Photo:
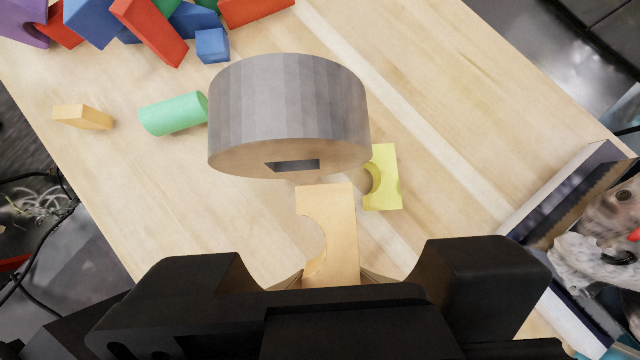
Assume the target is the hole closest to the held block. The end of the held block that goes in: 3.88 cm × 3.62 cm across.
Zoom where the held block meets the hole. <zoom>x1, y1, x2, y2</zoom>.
<zoom>180, 100, 400, 320</zoom>
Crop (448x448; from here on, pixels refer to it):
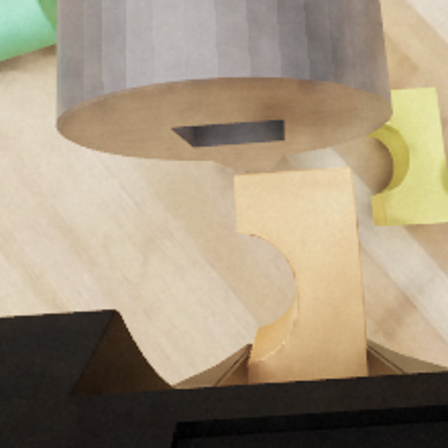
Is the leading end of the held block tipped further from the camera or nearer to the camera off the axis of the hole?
Nearer
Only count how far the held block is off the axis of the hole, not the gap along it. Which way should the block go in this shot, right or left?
It should go left.
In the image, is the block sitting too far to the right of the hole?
Yes
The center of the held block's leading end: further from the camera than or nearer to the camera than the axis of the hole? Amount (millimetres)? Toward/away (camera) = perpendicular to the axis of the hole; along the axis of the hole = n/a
Hard to tell from this view: probably between 11.0 mm nearer and 3.0 mm further. A closer look or another angle would help.
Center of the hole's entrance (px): (233, 135)
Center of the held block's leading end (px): (293, 172)
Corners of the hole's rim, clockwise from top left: (168, 127), (284, 119), (284, 141), (193, 147)
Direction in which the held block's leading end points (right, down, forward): [-0.07, -1.00, 0.07]
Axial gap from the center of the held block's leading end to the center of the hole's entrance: 17.1 mm
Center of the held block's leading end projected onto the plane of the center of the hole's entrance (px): (289, 126)
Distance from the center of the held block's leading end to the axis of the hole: 22.7 mm
